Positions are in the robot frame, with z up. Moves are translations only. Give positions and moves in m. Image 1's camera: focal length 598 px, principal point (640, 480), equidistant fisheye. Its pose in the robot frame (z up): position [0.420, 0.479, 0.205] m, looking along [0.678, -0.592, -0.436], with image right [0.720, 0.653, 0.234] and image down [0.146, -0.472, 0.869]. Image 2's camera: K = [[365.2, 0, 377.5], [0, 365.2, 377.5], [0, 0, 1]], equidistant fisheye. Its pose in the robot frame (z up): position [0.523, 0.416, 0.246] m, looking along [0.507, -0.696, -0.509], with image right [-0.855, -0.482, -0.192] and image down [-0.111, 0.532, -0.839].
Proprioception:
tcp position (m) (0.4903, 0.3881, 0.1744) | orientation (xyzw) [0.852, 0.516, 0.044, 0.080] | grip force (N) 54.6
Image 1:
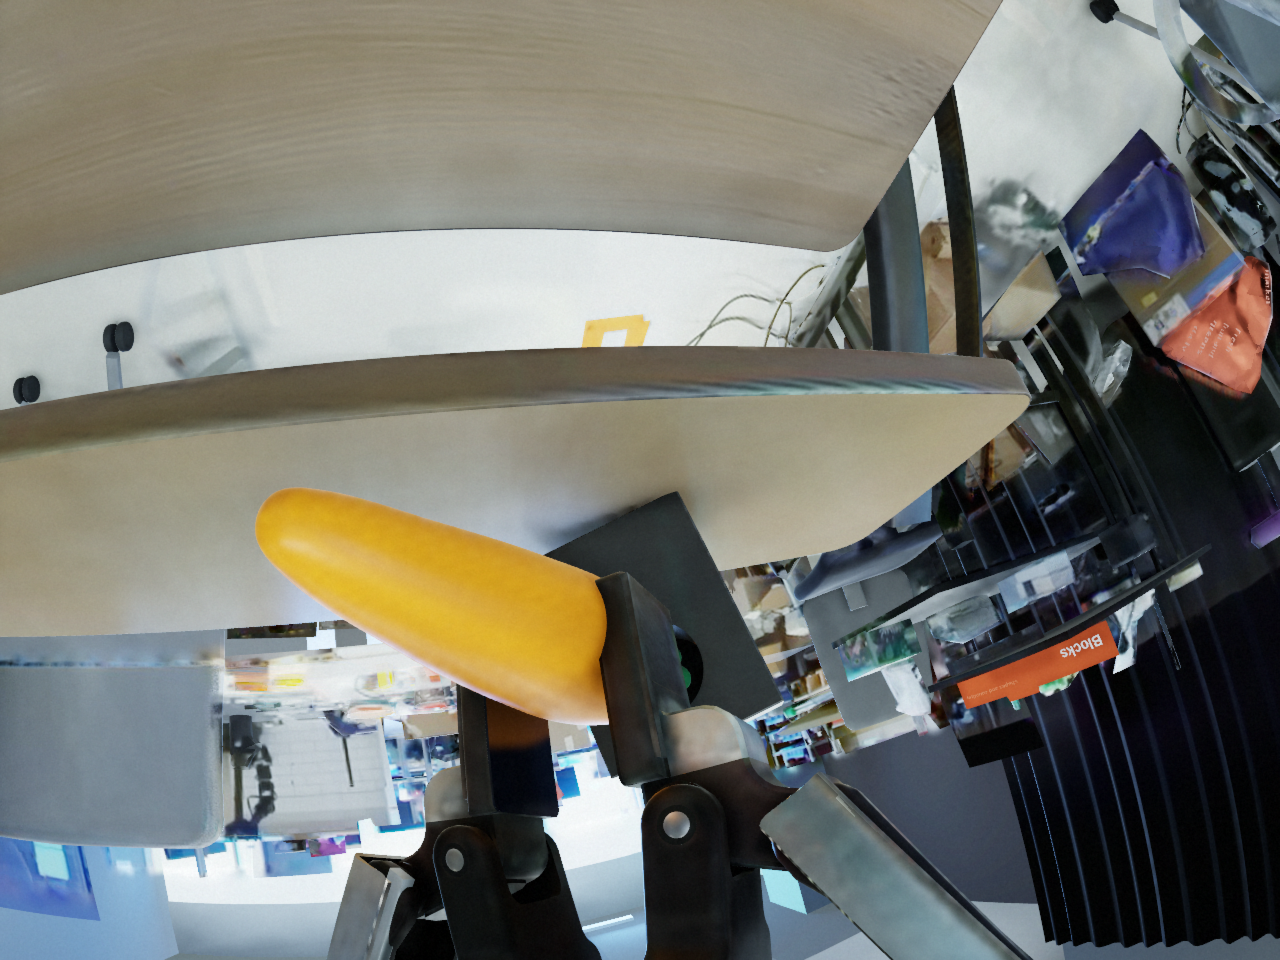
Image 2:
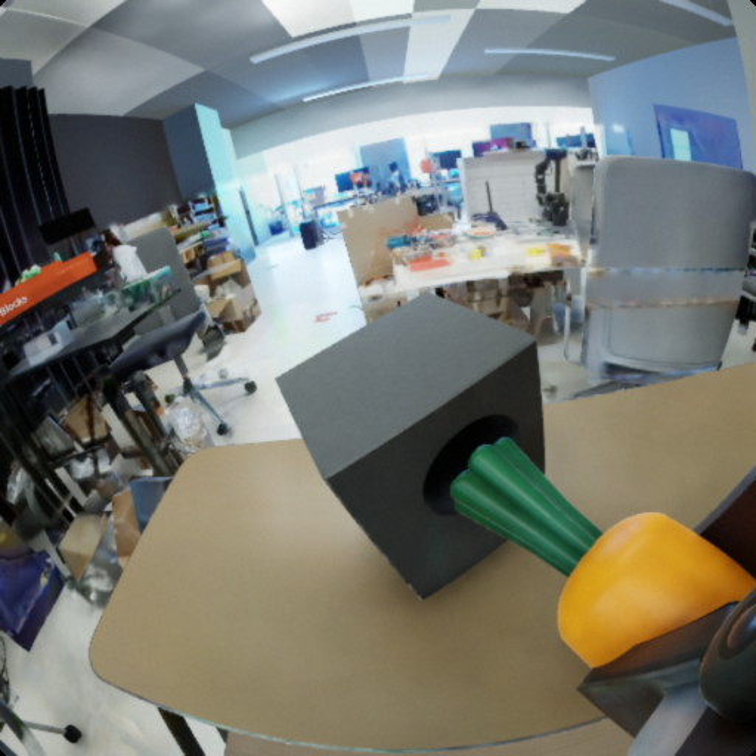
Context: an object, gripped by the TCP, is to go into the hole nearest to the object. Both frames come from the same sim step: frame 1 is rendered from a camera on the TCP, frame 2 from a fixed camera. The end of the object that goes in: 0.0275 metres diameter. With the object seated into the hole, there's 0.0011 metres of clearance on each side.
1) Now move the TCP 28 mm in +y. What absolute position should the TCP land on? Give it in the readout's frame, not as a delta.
(0.4903, 0.4161, 0.1744)
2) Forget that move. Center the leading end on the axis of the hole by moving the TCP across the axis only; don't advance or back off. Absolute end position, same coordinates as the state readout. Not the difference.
(0.4894, 0.3868, 0.1715)
